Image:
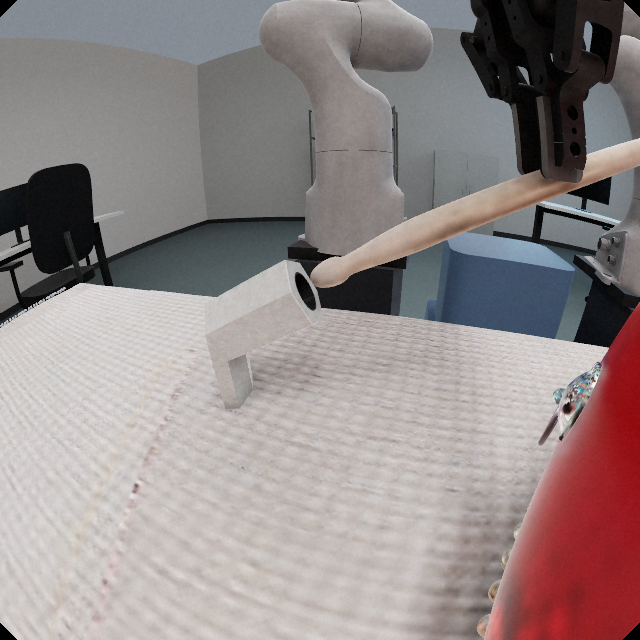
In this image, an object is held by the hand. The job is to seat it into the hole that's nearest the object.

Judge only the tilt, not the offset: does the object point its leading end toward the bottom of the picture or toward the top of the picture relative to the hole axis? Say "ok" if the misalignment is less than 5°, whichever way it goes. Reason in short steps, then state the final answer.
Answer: Leading end at (311, 281)
50 mm back along its center line: (411, 237)
If it were straight, that would be at (410, 235)
The difference has a component of 1.8 px toward the bottom of the picture
At about 2.26 px/mm, that's 1.8 / 2.26 = 0.8 mm
Its rear end leans asin(0.8 / 50) = 1° that way, so its leading end points toward the top of the picture
Final answer: ok
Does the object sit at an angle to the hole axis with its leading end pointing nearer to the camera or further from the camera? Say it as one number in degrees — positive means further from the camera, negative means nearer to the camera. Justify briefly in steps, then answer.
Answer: If it were straight, the object would be seen about 74° from end-on
It's seen about 75° from end-on
Its rear end leans 75 - 74 = 1° further from the camera, so its leading end points nearer to the camera
Final answer: -1
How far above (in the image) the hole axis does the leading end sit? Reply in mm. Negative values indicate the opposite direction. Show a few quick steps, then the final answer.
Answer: Leading end at (311, 281), hole at (305, 291)
Gap along the axis ≈ 5.2 mm
Pushed straight in, it lands at (302, 285)
Its miss has a component of 6.4 px toward the top of the picture
Scale that way ≈ 2.1 px/mm
Offset = 6.4 / 2.1 = 3.0 mm
Final answer: 3.0
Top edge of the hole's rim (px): (297, 273)
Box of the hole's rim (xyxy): [295, 273, 315, 309]
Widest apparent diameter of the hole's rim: 39 px
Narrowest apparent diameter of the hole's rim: 12 px
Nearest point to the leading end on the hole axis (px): (315, 286)
